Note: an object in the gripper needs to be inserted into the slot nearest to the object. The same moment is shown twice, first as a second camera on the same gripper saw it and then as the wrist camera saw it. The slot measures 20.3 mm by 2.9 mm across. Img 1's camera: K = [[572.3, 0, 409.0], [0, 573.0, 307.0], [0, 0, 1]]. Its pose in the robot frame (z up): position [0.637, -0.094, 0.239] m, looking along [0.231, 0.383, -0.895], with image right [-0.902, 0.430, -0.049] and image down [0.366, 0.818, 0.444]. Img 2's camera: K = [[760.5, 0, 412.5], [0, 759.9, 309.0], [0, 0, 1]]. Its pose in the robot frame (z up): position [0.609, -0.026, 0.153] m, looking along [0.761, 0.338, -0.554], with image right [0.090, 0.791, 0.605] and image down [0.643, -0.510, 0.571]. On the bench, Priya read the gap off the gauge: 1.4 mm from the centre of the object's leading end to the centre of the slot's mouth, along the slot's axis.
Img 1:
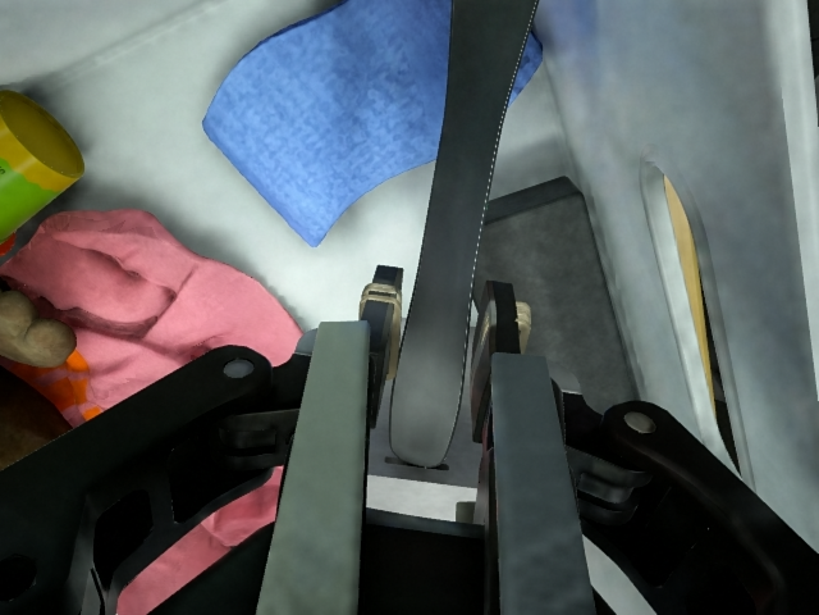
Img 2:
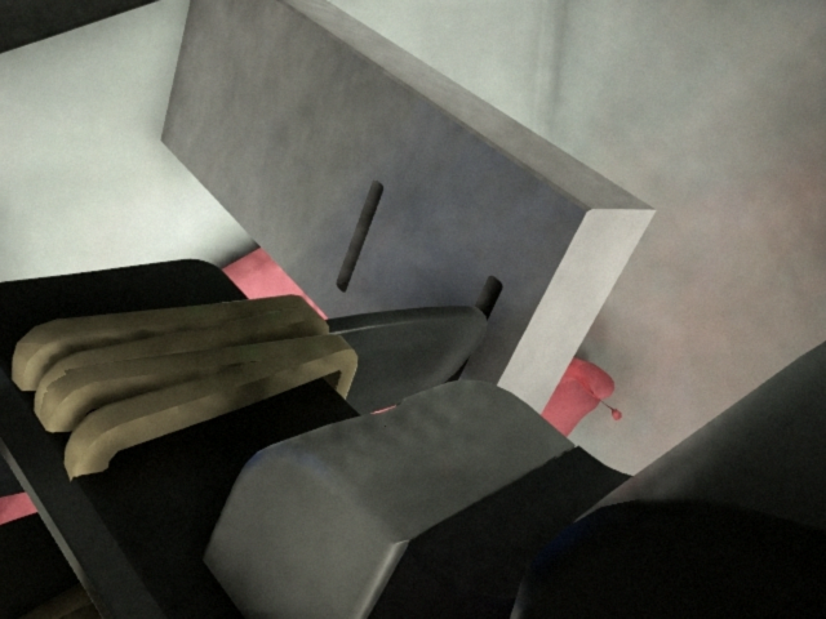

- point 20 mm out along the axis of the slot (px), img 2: [361, 356]

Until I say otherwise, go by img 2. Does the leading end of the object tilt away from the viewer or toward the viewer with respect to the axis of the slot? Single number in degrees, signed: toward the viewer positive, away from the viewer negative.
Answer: -1
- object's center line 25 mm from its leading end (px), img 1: [426, 397]
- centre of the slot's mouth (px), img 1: [416, 463]
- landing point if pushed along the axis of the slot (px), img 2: [474, 348]

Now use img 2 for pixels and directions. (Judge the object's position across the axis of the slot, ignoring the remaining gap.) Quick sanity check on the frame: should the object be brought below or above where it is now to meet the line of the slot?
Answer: Above

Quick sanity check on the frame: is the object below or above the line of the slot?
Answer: Below
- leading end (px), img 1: [414, 463]

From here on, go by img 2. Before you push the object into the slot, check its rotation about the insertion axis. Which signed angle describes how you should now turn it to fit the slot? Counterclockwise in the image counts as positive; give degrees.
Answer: +12°

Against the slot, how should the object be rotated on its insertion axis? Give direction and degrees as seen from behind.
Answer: Anticlockwise 12°
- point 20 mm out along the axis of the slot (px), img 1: [425, 411]
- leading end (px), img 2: [467, 349]

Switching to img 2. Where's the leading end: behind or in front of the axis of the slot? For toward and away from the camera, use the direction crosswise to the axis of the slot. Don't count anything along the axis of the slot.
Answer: in front

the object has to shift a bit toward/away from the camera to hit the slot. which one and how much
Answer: away, 0.7 mm
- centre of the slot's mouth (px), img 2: [468, 338]
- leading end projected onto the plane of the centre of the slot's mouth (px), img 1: [414, 466]
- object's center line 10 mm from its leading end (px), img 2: [417, 359]

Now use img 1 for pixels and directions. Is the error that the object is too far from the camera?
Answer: No

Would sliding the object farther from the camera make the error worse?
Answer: No
